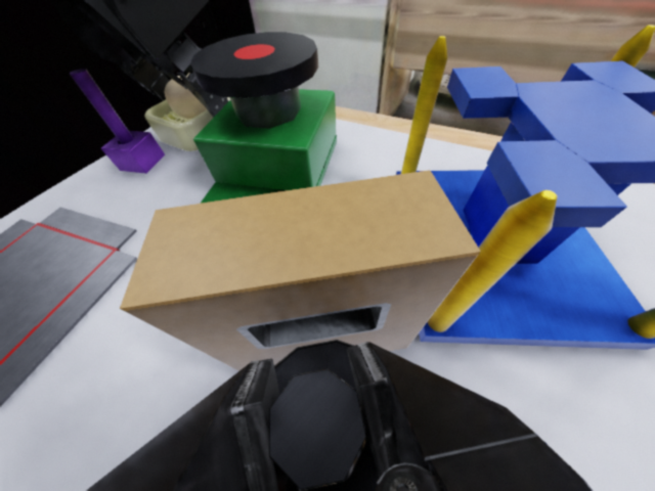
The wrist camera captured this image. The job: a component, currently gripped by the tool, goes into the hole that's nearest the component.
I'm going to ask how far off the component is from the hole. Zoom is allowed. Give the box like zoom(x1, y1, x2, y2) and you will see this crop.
zoom(180, 181, 490, 491)
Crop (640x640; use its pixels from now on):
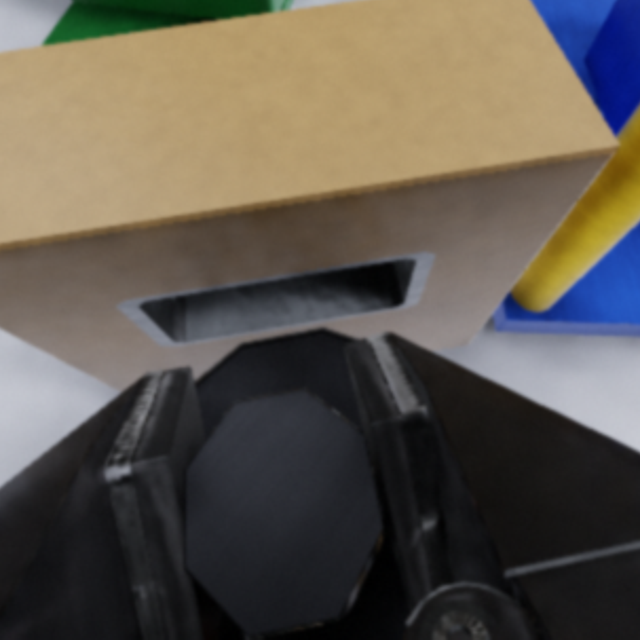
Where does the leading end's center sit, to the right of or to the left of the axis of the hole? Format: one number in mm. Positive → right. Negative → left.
-0.2
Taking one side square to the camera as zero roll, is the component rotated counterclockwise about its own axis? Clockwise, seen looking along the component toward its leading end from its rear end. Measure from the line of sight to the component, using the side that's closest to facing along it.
yes
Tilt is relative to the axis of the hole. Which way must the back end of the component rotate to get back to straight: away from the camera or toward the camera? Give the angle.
Away from the camera, 6°
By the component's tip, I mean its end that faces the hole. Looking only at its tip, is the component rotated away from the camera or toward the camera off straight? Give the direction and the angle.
Away from the camera, 6°
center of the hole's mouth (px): (284, 304)
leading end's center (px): (290, 358)
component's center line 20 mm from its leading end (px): (305, 472)
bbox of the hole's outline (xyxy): [134, 256, 417, 344]
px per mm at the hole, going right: 4.6
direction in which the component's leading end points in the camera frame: [-0.15, -0.73, 0.67]
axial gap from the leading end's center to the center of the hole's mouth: 11.0 mm
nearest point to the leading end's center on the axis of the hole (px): (291, 358)
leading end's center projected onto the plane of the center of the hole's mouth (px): (283, 305)
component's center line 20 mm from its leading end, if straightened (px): (304, 474)
